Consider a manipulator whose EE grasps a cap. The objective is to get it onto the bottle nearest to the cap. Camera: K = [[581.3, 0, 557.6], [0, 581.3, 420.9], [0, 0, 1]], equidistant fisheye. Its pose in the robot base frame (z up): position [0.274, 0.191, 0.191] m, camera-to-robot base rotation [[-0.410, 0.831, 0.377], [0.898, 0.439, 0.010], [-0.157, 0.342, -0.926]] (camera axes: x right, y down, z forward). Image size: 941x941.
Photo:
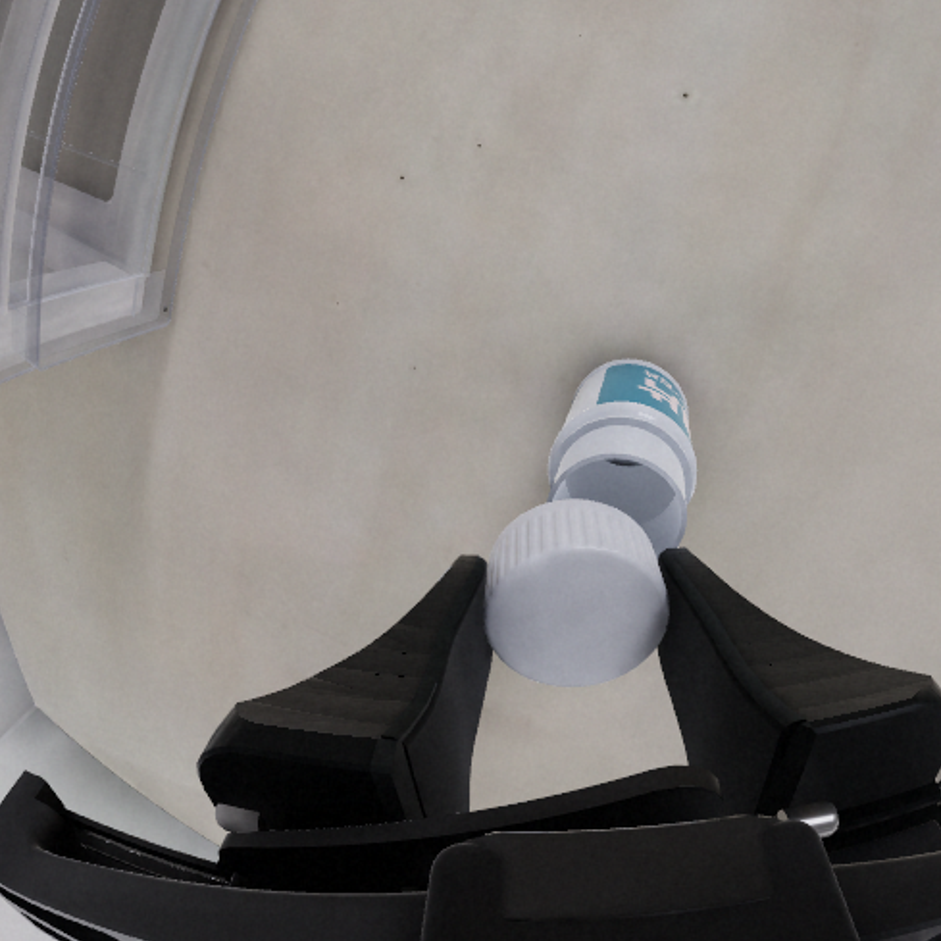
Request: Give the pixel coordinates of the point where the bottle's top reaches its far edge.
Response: (603, 575)
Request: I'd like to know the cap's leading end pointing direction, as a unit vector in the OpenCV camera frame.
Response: [-0.05, -0.34, 0.94]
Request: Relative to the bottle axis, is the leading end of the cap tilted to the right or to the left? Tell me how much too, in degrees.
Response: left, 11°
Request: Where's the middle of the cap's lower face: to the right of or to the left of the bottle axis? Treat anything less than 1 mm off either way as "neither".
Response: left
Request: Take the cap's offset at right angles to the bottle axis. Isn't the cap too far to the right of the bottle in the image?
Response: No
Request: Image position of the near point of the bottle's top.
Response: (629, 454)
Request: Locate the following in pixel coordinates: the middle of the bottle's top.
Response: (615, 518)
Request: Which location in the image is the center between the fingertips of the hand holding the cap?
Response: (572, 589)
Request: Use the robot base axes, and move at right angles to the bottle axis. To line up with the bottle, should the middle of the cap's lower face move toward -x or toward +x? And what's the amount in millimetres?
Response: -x, 11.9 mm
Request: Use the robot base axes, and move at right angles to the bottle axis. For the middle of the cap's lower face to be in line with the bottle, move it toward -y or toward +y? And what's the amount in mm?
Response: +y, 3.9 mm
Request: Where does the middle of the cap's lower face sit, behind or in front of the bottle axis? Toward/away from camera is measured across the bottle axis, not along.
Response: behind
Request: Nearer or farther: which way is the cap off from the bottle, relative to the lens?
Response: Farther
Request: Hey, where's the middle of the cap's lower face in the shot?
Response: (571, 571)
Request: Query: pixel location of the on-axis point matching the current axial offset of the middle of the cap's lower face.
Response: (613, 538)
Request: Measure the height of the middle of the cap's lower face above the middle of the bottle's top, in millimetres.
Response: 8.2 mm
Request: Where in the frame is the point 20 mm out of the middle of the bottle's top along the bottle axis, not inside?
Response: (608, 571)
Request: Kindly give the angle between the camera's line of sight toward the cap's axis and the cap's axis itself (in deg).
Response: 35°
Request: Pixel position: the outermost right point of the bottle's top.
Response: (685, 531)
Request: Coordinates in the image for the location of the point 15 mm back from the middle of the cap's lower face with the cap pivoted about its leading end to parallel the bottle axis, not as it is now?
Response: (560, 615)
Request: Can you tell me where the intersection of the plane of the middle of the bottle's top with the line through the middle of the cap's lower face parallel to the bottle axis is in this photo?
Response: (576, 551)
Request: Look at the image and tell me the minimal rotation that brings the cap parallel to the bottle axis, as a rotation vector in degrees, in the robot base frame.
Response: [10, 5, 0]
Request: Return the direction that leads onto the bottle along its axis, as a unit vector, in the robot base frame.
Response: [0.00, 0.00, -1.00]
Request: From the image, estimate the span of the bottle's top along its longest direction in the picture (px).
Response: 141 px
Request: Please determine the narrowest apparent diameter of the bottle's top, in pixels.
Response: 122 px
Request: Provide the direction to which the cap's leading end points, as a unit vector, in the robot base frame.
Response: [0.09, -0.18, -0.98]
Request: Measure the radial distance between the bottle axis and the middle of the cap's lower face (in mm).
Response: 12.5 mm
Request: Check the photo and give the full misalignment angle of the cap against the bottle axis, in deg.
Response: 12°
